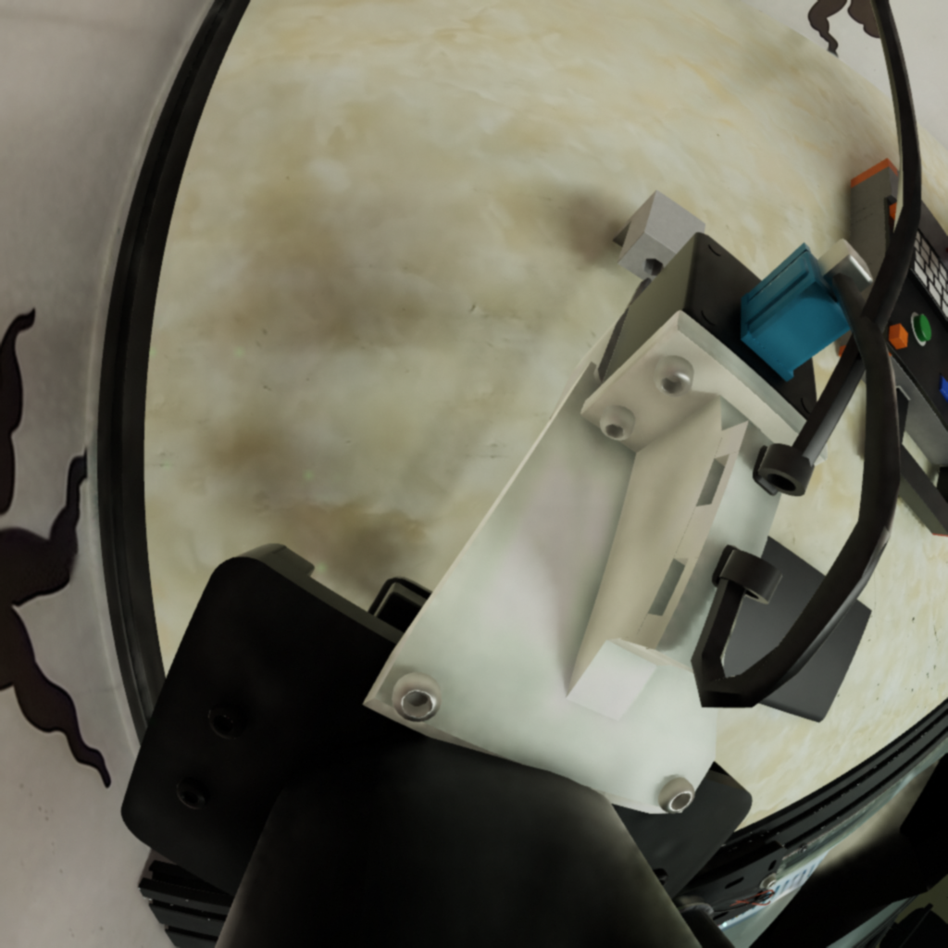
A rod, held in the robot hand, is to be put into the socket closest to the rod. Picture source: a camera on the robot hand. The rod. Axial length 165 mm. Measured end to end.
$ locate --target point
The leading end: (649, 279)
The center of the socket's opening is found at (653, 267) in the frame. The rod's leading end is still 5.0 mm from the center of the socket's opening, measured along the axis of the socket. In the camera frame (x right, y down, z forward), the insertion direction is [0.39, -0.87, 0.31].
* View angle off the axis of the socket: 40 deg
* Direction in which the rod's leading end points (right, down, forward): [0.51, -0.86, 0.05]
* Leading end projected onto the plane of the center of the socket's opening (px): (651, 271)
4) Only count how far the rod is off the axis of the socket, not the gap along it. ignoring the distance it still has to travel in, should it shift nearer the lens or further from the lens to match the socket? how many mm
nearer the lens, 2.3 mm
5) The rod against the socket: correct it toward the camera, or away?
toward the camera
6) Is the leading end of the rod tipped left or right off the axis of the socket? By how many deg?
Can't tell exactly from this view: somewhere between 0 deg and 29 deg right. I'd look again from closer, or from another side.
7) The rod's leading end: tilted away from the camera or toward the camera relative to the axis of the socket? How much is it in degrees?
Unclear from this view: probably between 25 deg toward and 4 deg away. A closer look or another angle would help.
